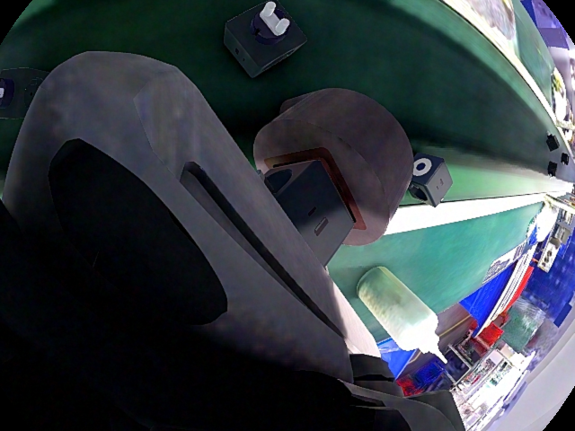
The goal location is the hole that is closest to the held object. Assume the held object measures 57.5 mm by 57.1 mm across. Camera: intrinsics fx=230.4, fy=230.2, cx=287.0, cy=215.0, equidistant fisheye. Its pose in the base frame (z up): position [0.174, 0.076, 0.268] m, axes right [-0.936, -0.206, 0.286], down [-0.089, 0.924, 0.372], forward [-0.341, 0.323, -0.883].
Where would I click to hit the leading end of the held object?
(312, 193)
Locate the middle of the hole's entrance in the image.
(313, 192)
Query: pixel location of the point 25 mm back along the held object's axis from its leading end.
(292, 216)
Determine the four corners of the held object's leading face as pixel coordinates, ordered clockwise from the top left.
(272, 167), (321, 158), (355, 222), (306, 218)
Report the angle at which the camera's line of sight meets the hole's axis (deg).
58°
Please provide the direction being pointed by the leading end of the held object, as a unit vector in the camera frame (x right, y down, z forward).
[0.61, -0.67, 0.41]
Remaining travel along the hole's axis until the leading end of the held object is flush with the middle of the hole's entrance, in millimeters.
2.4 mm
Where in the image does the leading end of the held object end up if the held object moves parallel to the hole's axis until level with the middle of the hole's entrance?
(314, 191)
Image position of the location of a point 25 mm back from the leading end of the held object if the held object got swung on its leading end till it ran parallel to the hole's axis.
(292, 216)
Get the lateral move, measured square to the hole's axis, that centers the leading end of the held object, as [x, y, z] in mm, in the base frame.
[-0.1, 1.4, -1.9]
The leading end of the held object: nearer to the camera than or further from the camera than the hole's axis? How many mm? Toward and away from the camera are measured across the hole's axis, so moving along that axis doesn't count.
Nearer, 2.3 mm
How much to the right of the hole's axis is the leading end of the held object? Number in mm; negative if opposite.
+0.2
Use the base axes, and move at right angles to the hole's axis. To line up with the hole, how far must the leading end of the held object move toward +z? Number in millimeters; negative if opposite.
-1.9
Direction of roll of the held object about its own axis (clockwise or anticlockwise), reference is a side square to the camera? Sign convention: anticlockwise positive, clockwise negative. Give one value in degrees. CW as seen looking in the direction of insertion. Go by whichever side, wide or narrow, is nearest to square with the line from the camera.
-30
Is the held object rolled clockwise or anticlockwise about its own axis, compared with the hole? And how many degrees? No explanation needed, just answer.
Anticlockwise, 2°
